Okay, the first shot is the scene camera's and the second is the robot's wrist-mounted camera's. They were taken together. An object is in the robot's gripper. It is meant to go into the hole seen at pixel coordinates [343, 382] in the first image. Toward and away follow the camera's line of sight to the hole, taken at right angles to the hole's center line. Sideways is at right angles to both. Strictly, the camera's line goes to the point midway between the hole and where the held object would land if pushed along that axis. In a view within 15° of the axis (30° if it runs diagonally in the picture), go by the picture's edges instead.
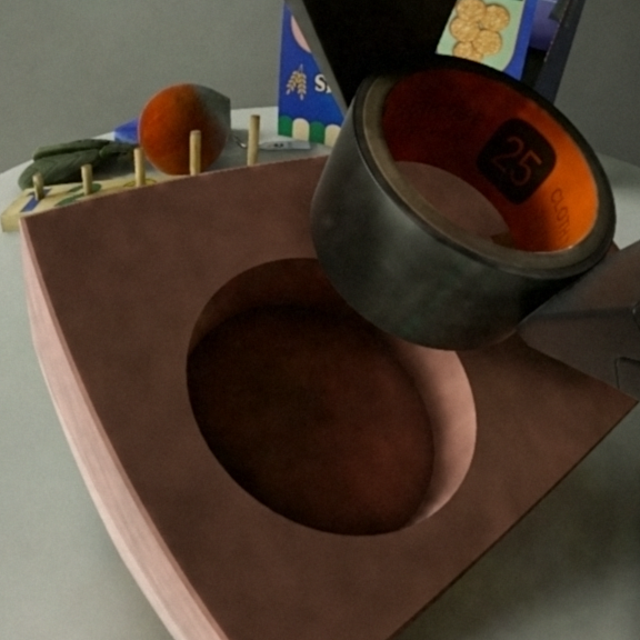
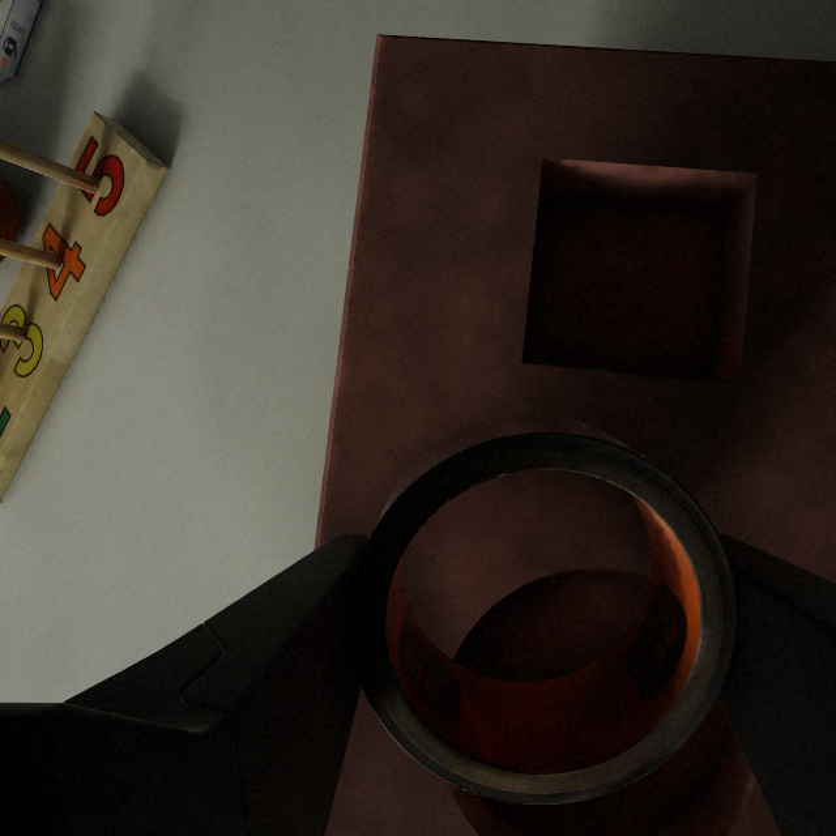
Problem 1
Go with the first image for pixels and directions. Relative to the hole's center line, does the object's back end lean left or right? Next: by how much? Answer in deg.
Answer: Left, 1°
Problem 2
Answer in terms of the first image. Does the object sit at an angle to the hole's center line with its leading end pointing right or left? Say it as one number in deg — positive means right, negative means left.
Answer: 1
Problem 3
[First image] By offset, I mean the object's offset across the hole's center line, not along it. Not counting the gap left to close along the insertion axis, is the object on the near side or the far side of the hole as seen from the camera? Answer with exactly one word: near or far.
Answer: far
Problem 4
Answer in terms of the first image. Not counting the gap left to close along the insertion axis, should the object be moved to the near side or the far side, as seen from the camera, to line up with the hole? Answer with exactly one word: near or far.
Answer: near
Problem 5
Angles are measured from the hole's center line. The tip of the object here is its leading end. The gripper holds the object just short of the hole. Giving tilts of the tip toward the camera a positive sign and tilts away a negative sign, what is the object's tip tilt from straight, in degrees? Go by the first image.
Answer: -11°
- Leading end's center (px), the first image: (432, 239)
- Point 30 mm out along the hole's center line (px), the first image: (435, 272)
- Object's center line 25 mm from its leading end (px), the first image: (499, 153)
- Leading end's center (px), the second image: (525, 563)
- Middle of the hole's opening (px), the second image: (597, 727)
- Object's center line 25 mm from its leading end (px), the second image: (544, 623)
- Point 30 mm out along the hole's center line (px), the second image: (633, 802)
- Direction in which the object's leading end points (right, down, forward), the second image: [0.05, -0.10, 0.99]
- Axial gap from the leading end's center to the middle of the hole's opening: 0.011 m
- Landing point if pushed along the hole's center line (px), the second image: (521, 557)
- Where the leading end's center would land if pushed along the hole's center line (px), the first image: (403, 275)
